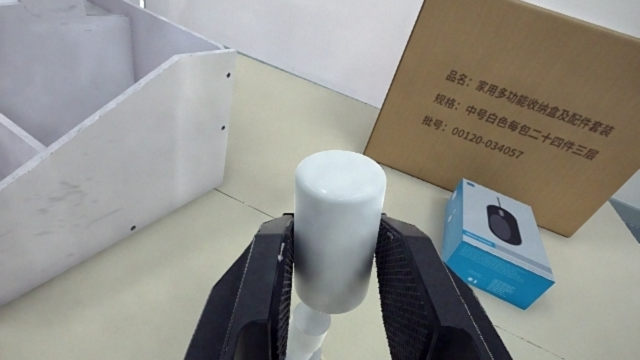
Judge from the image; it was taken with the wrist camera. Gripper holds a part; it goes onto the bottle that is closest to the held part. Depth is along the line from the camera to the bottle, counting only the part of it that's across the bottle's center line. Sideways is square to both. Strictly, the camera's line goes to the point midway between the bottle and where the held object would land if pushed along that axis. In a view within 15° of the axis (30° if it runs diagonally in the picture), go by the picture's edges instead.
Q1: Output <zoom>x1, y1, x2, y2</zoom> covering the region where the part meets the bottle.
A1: <zoom>210, 100, 470, 360</zoom>
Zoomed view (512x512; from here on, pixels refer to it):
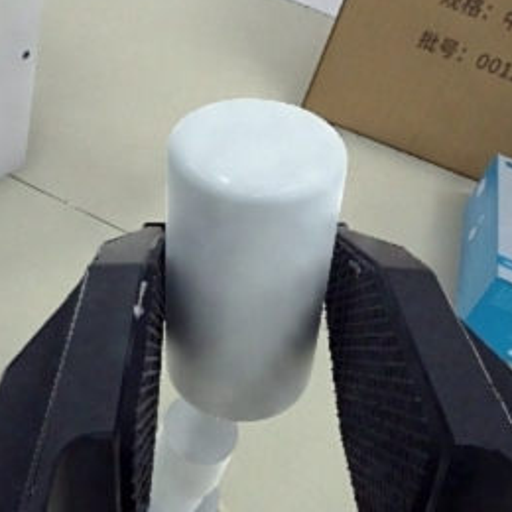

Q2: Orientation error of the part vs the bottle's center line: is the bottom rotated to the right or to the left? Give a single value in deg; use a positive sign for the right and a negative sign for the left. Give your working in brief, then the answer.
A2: Bottom at (238, 357)
30 mm back along its center line: (251, 213)
If it were straight, that would be at (298, 223)
The difference has a component of 47.4 px to the left
At about 7.34 px/mm, that's 47.4 / 7.34 = 6.5 mm
Its back end leans asin(6.5 / 30) = 13° that way, so its bottom points to the right
=> 13

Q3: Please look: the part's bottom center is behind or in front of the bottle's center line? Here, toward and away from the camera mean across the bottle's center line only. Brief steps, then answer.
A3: Bottom at (238, 357), bottle at (202, 424)
Gap along the axis ≈ 22.8 mm
Pushed straight on, it lands at (204, 433)
Its miss has a component of 6.8 px toward the viewer
Scale that way ≈ 4.84 px/mm
Offset = 6.8 / 4.84 = 1.4 mm
=> in front
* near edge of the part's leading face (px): (212, 418)
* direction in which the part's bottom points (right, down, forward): [-0.04, 0.83, 0.55]
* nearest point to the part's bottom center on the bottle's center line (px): (235, 348)
